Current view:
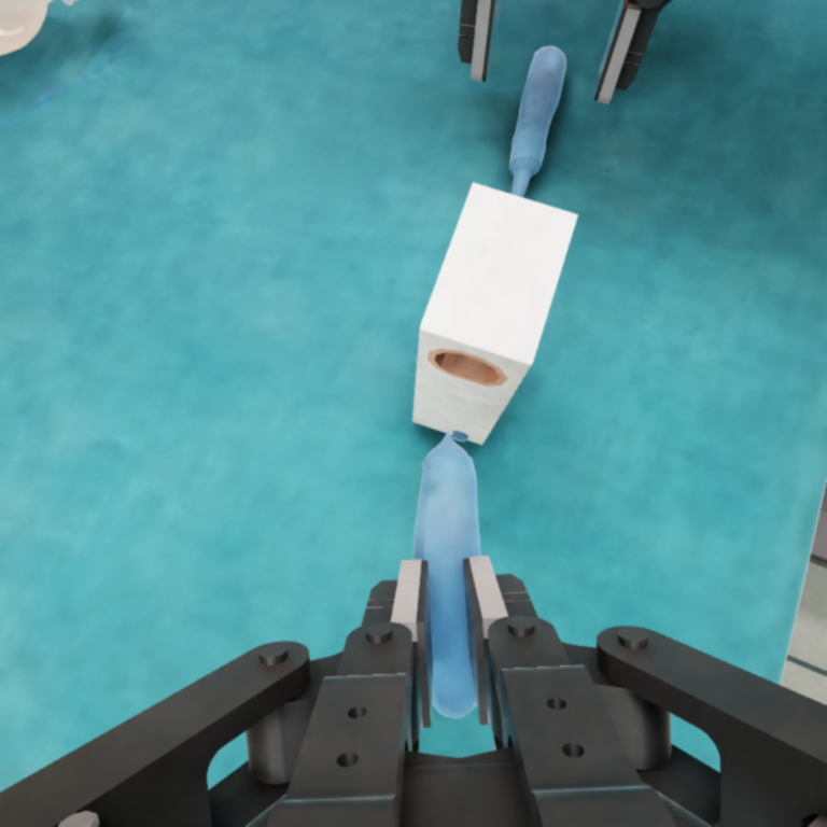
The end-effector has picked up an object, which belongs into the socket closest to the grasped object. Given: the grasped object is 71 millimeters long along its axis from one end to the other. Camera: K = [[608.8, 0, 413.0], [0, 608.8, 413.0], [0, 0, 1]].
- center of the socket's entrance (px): x=466, y=368
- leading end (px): x=447, y=429
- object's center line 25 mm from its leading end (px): x=446, y=523
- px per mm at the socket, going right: 3.8
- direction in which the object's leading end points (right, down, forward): [0.03, -0.96, 0.26]
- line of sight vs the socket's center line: 70°
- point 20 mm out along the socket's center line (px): x=443, y=437
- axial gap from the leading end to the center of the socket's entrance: 15.8 mm
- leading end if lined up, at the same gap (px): x=448, y=422
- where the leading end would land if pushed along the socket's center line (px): x=465, y=377
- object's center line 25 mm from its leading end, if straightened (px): x=418, y=518
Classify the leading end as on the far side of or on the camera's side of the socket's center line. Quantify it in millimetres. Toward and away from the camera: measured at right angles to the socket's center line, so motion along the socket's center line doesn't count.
7.2 mm to the far side
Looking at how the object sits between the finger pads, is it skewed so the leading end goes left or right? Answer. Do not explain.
right
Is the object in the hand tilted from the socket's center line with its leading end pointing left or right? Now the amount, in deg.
17° left
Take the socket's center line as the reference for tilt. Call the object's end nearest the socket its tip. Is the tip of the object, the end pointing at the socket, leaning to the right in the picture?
No
